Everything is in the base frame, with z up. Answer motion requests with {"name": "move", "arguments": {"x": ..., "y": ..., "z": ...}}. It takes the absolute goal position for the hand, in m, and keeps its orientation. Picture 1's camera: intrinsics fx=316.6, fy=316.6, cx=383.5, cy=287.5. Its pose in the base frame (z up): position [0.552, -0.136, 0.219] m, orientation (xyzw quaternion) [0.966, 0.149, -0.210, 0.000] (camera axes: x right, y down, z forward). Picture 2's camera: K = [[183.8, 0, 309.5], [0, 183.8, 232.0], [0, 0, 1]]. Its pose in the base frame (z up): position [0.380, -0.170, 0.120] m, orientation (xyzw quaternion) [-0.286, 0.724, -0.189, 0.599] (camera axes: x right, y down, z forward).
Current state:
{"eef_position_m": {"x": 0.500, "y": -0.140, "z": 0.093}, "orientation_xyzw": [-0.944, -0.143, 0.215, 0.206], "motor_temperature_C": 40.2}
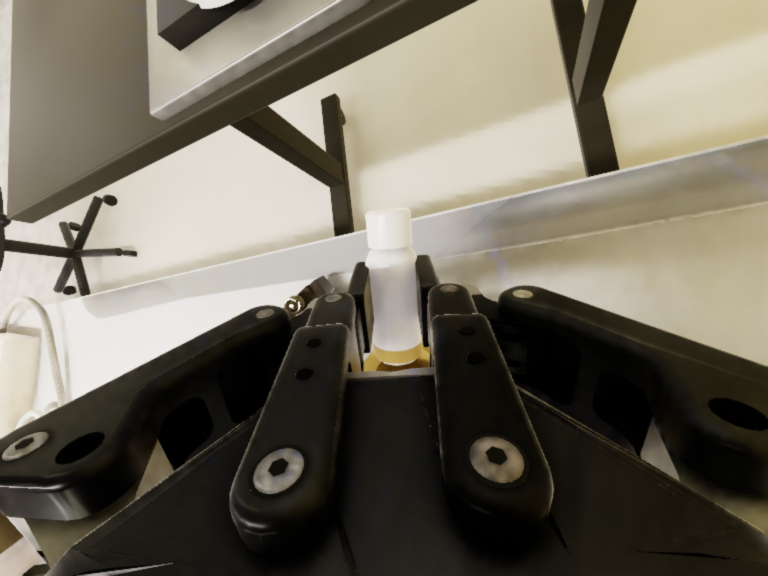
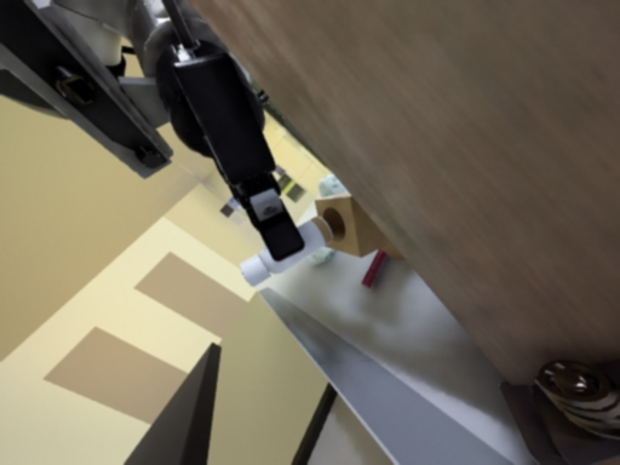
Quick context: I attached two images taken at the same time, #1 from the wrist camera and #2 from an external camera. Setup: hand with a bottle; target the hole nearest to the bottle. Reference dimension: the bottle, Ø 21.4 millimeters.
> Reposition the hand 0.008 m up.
{"name": "move", "arguments": {"x": 0.500, "y": -0.140, "z": 0.101}}
